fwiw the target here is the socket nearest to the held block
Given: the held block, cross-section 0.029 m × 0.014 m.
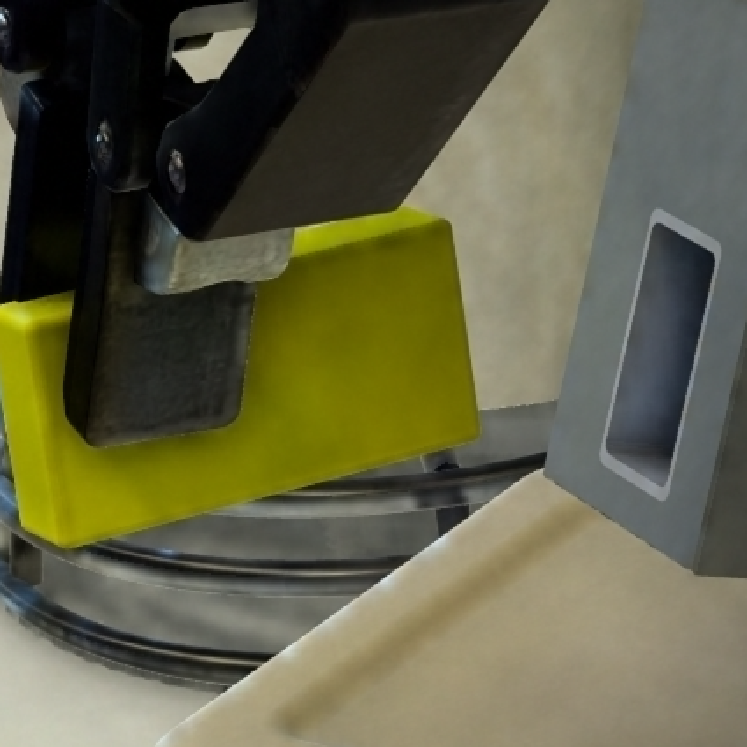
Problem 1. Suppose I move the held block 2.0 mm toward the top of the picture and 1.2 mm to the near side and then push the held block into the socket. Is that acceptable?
Not yet. That move goes the wrong way. Tilt the held block's back end 17° toward the top of the picture and 5° to the near side, pivoting on its leading end. Turn it 8° clockwise, as seen from its back end. Shift the held block 2.0 mm toward the bottom of the picture and 1.2 mm to the near side. Then push it straight in.
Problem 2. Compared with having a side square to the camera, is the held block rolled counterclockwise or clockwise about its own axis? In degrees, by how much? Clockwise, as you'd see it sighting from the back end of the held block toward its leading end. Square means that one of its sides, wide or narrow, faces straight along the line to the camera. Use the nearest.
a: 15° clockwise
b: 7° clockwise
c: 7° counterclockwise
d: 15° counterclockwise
a
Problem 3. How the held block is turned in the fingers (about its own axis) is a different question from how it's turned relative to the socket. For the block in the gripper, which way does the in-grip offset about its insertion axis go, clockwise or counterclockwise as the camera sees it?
counterclockwise
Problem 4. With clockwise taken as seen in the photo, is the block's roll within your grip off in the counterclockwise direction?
Yes
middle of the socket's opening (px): (659, 354)
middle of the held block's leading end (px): (445, 321)
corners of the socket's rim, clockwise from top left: (654, 219), (717, 254), (665, 490), (603, 451)
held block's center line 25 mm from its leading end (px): (267, 366)
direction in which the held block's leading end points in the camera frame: [0.89, -0.23, 0.40]
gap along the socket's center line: 31.3 mm
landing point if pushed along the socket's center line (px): (656, 338)
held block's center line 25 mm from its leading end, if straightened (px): (271, 307)
